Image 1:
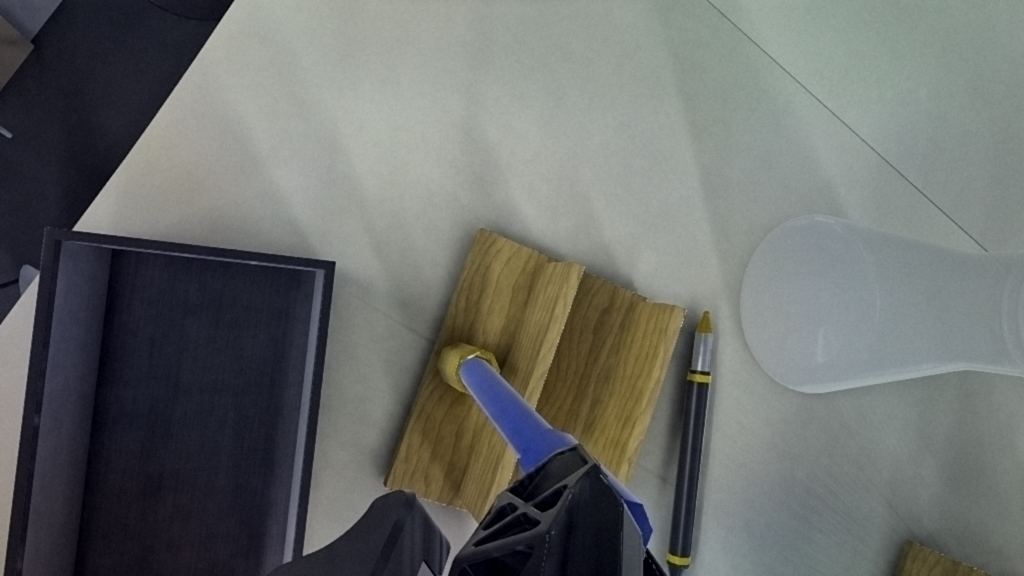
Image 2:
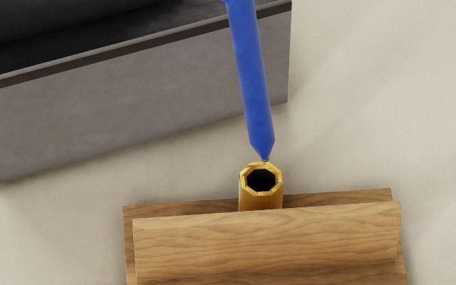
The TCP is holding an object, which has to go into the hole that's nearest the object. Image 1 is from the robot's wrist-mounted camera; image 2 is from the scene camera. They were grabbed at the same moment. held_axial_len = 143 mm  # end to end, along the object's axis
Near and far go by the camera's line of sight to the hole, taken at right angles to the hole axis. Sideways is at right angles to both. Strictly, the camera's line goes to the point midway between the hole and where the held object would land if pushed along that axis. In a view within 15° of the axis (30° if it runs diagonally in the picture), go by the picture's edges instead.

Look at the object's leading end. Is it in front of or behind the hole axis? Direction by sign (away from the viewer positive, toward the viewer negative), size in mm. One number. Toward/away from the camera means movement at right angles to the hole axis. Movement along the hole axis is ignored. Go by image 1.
-6.6

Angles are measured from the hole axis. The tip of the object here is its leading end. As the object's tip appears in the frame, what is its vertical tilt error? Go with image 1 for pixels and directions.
Tip tilted up

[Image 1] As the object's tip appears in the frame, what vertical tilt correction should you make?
Tip tilted down

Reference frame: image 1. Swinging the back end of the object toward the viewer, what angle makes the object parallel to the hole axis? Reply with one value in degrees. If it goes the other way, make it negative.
0
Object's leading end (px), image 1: (465, 361)
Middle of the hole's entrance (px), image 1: (477, 372)
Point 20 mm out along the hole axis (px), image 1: (492, 380)
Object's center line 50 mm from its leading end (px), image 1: (498, 399)
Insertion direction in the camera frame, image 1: [-0.32, -0.02, 0.95]
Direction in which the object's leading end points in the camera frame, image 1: [-0.26, -0.12, 0.96]
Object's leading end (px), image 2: (265, 160)
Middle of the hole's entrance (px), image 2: (261, 178)
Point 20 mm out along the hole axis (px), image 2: (262, 147)
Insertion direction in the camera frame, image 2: [0.00, 0.61, 0.79]
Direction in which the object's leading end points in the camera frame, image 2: [0.12, 0.61, 0.78]
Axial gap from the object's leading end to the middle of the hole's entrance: 3.0 mm
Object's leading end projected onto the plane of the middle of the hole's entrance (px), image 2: (265, 165)
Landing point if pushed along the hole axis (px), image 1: (463, 360)

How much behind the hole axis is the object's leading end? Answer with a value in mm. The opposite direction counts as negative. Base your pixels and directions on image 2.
6.7
